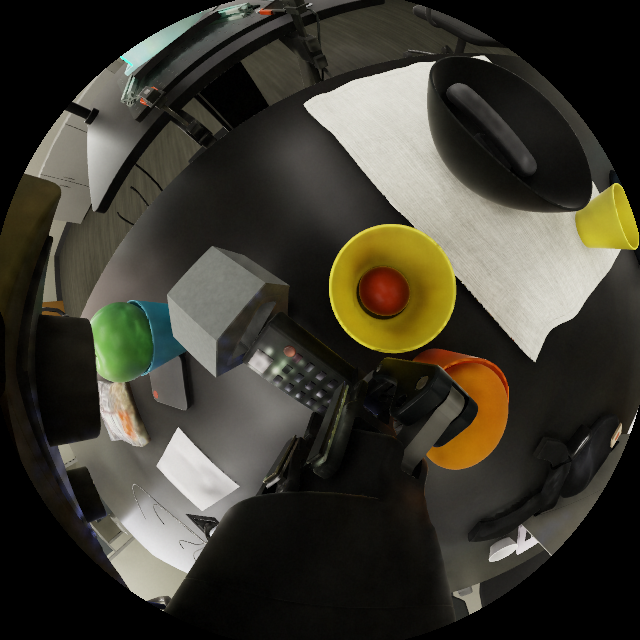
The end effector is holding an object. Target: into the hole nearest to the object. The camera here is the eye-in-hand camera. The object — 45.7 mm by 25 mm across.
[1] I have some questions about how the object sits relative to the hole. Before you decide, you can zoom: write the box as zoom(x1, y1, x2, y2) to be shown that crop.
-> zoom(180, 250, 370, 440)
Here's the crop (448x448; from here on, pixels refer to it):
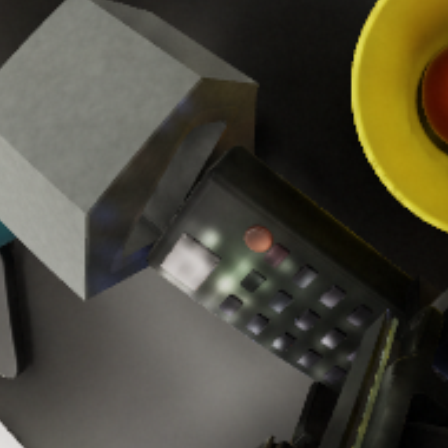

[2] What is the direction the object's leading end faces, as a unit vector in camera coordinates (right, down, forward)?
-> [-0.78, -0.62, -0.12]

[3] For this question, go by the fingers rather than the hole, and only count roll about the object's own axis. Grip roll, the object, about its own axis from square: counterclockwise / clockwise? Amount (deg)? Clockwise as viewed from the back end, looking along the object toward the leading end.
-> Counterclockwise, 13 degrees

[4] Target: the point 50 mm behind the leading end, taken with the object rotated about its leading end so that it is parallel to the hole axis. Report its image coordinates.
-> (316, 296)

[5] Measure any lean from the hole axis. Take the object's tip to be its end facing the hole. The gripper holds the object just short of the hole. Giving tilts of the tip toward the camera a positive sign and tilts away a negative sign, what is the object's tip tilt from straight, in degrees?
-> +14°

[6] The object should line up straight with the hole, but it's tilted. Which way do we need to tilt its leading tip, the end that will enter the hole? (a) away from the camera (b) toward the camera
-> a

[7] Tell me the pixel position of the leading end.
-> (186, 201)

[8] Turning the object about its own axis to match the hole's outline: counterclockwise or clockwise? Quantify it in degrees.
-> Clockwise, 13 degrees

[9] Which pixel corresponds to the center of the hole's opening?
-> (173, 189)

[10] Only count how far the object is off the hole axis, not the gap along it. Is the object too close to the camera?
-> No.

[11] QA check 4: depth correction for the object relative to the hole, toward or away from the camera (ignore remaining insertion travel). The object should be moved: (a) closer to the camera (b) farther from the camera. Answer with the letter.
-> a

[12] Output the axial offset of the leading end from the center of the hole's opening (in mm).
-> 3.7 mm

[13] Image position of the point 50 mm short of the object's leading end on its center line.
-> (311, 295)
